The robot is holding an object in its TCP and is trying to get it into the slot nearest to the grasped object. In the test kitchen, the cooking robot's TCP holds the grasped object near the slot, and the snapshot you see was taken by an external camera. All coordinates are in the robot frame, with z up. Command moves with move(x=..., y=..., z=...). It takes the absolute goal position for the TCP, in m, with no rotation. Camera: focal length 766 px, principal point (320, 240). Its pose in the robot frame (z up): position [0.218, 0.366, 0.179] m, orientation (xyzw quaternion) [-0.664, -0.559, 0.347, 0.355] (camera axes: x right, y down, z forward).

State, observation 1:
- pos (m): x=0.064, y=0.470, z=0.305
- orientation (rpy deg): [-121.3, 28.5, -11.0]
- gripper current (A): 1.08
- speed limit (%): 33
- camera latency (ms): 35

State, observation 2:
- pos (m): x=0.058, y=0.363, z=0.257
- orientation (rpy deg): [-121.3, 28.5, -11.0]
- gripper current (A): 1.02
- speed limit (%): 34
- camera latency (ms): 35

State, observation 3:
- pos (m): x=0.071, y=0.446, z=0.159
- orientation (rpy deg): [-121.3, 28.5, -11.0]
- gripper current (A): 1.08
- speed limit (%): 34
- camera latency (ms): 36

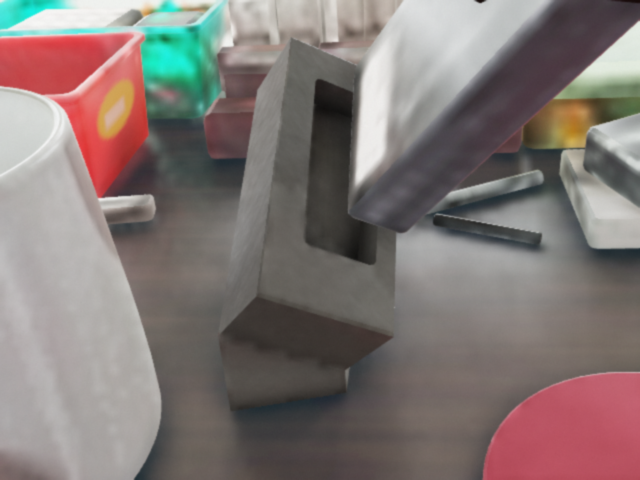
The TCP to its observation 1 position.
move(x=0.064, y=0.470, z=0.305)
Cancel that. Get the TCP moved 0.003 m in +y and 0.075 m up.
move(x=0.071, y=0.449, z=0.234)
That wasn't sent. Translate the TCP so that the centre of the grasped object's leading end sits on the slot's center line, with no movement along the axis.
move(x=0.072, y=0.442, z=0.161)
